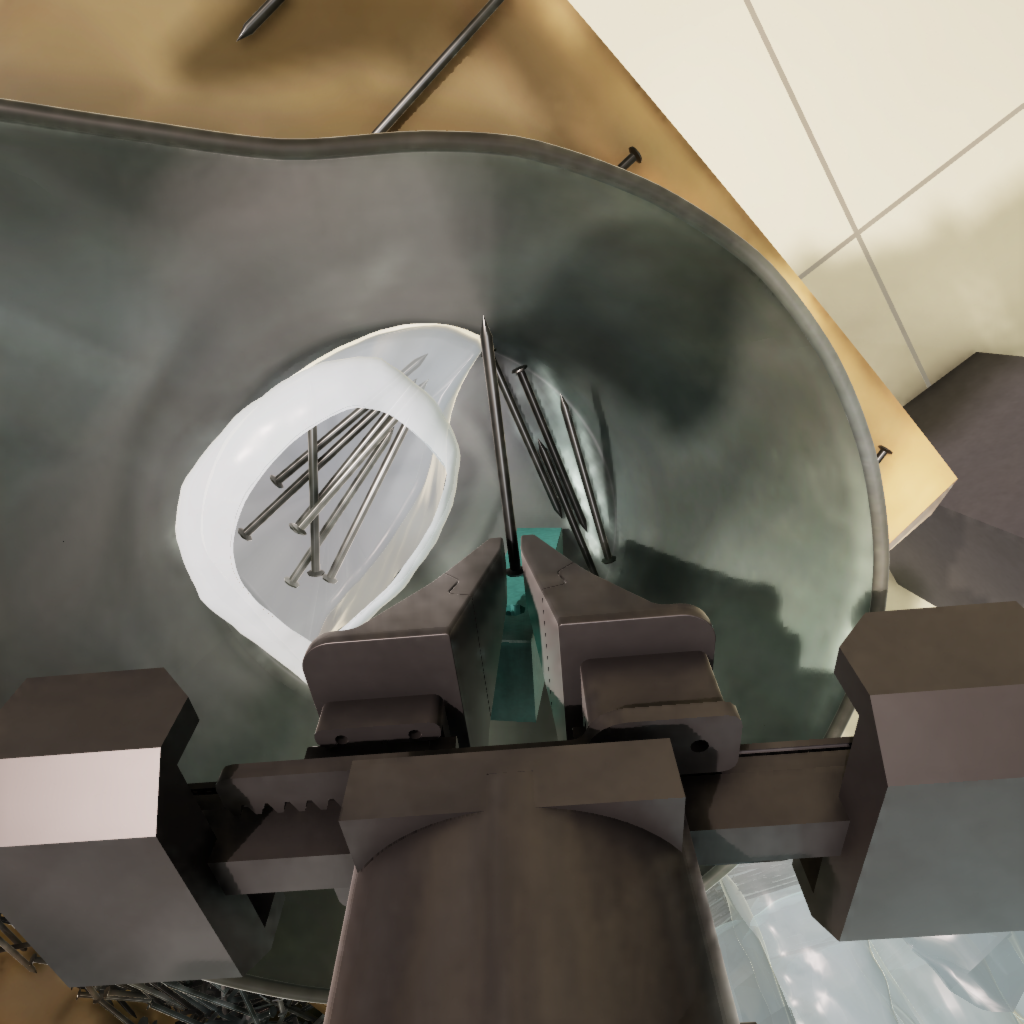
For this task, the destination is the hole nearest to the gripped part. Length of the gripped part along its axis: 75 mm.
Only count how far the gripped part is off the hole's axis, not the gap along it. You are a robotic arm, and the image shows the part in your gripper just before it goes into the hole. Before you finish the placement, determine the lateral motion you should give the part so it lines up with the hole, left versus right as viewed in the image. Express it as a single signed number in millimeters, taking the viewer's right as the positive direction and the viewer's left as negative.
-2 mm

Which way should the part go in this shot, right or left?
It should go left.

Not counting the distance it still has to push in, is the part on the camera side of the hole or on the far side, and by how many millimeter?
On the camera side, 1 mm.

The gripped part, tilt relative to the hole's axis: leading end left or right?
Right

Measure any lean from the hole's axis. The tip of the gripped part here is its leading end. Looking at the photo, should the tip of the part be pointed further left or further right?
It should be pointed further left.

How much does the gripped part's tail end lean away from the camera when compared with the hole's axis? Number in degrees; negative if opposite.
0

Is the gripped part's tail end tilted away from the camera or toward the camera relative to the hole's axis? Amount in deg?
0°

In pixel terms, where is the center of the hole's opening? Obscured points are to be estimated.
[513, 610]

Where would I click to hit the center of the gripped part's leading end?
[516, 573]

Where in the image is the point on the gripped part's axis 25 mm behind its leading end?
[506, 494]

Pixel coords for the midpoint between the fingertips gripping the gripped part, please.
[515, 546]

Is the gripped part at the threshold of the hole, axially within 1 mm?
No
